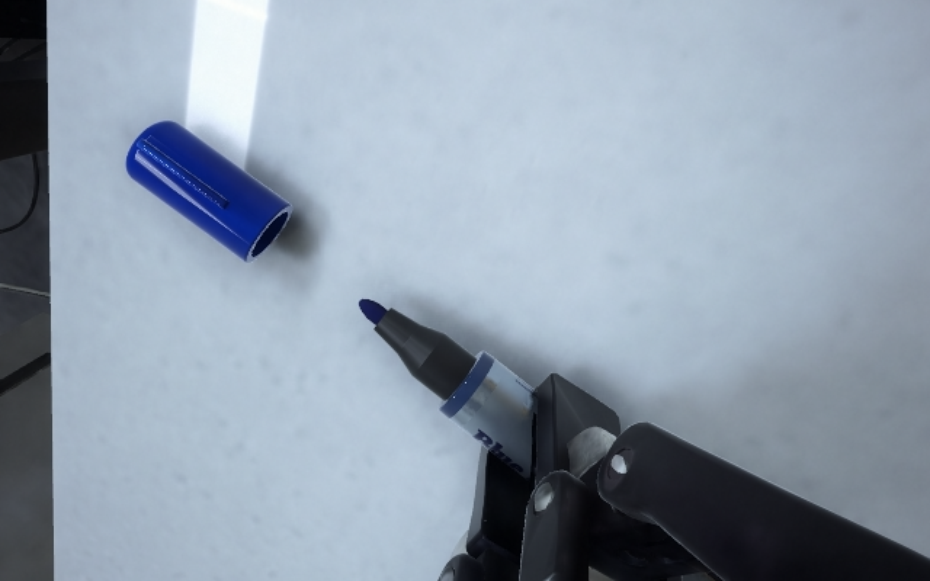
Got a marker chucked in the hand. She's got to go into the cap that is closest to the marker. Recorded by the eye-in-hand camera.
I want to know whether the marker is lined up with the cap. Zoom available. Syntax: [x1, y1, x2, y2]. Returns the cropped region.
[240, 110, 520, 390]
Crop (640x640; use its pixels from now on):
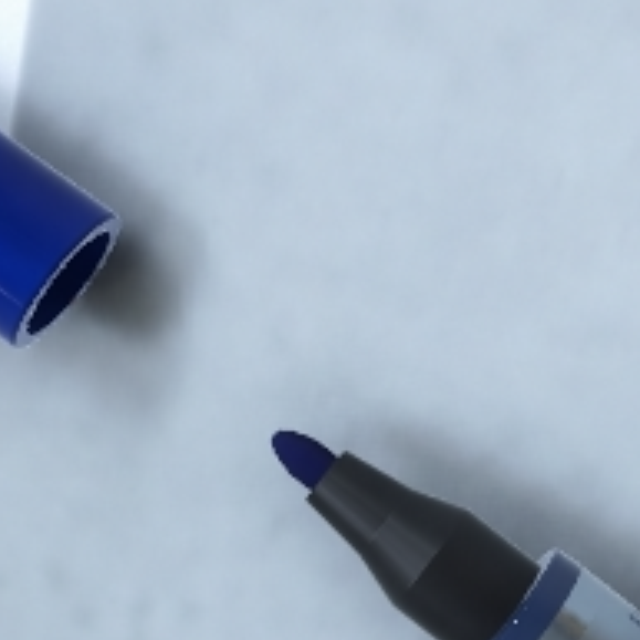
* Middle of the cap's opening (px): (68,283)
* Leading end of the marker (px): (273,433)
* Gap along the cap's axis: 2.7 cm
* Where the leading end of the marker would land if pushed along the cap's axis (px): (62,279)
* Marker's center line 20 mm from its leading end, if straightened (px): (426,545)

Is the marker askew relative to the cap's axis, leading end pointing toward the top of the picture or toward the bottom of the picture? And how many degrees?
2° up

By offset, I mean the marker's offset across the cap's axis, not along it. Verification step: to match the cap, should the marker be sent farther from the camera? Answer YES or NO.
YES
